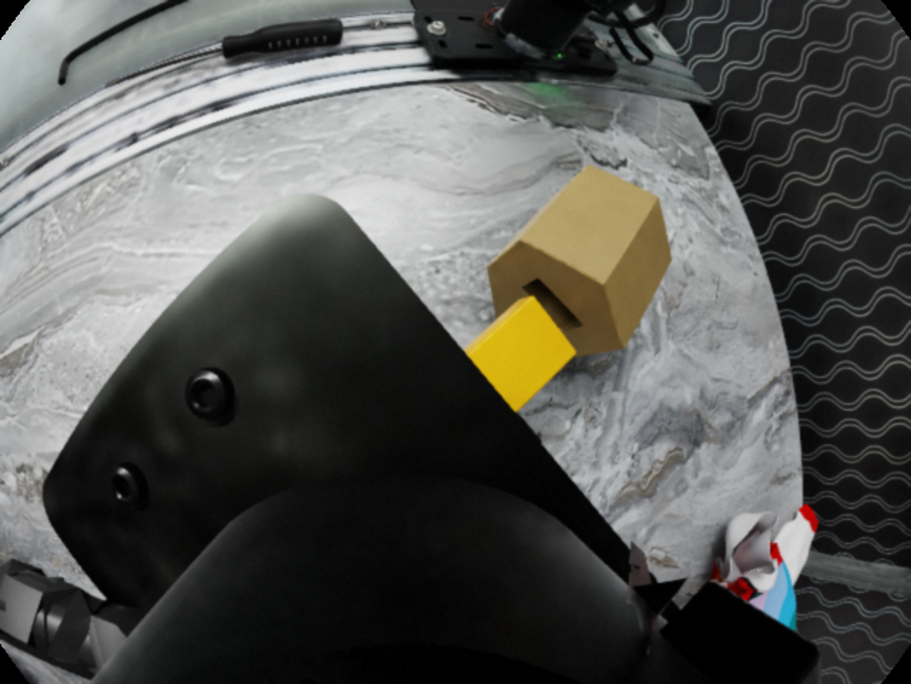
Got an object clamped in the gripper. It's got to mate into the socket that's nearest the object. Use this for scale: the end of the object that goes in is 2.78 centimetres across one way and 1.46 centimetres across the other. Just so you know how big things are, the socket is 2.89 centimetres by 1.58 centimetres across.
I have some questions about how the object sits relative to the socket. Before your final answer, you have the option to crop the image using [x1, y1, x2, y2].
[450, 190, 690, 430]
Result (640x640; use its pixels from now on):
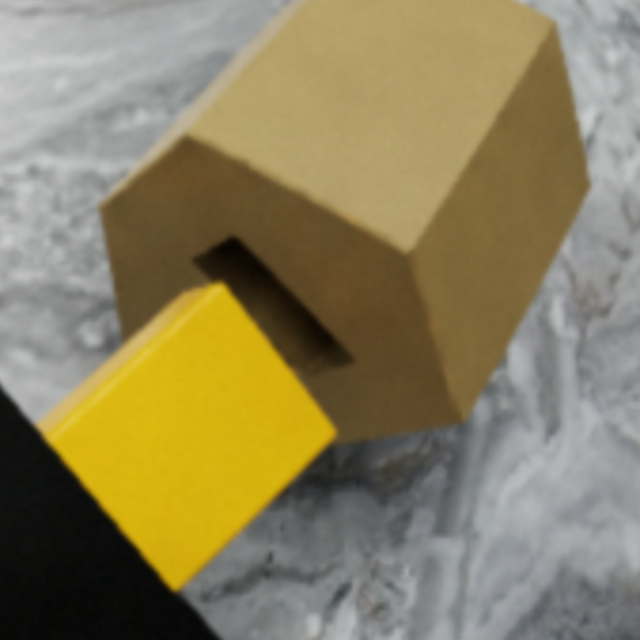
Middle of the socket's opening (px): (272, 309)
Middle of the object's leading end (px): (262, 360)
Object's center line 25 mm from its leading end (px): (136, 478)
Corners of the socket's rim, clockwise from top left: (190, 260), (235, 234), (357, 362), (305, 377)
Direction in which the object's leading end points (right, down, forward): [0.74, -0.66, 0.14]
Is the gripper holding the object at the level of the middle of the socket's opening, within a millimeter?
No
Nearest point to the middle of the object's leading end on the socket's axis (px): (215, 384)
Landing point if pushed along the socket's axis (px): (321, 278)
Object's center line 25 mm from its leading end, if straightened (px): (161, 493)
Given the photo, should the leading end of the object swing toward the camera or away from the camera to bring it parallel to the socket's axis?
Away
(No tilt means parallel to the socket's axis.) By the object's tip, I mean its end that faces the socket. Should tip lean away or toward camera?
away
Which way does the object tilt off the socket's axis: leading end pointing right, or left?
Right
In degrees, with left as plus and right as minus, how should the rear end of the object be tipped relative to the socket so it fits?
-9°
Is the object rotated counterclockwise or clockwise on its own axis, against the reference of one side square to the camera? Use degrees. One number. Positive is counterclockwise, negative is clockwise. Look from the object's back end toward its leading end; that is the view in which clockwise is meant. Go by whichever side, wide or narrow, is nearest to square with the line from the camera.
-15
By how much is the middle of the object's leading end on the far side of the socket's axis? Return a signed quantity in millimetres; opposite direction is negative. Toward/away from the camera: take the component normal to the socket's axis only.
-16.2
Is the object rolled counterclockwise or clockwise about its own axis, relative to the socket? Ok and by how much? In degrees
Clockwise, 1°
